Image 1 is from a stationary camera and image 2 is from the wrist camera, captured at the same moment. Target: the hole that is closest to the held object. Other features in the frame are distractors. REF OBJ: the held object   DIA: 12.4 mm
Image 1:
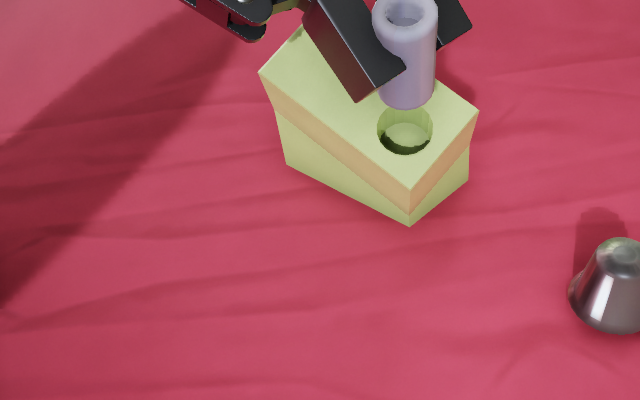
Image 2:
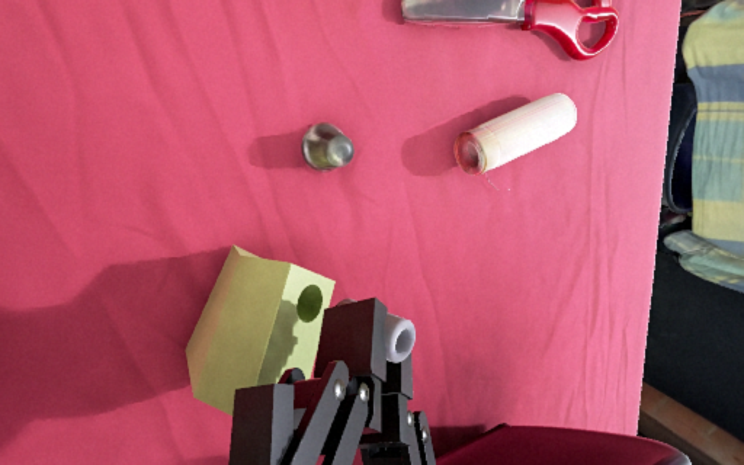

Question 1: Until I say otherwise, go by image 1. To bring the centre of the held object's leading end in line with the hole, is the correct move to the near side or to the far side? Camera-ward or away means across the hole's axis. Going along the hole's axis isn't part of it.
Near side
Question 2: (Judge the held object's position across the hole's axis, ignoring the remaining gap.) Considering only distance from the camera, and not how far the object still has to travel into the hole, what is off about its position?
It is too far from the camera
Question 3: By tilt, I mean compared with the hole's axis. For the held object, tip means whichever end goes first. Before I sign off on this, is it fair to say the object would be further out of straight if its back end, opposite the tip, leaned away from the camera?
Yes
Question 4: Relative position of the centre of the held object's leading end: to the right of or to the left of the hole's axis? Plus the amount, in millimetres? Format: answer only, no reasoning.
0.1 mm left
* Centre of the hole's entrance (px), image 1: (404, 128)
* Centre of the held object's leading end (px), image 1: (405, 88)
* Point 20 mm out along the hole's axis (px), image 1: (405, 94)
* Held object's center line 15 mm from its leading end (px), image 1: (404, 44)
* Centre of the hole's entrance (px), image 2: (310, 303)
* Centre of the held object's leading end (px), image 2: (343, 316)
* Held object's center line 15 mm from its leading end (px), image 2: (377, 331)
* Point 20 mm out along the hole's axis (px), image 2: (357, 313)
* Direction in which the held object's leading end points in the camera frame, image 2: [-0.73, -0.14, 0.67]
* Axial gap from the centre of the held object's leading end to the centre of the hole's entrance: 16.5 mm
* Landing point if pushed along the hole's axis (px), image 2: (304, 307)
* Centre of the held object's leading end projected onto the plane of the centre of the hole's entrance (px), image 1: (404, 116)
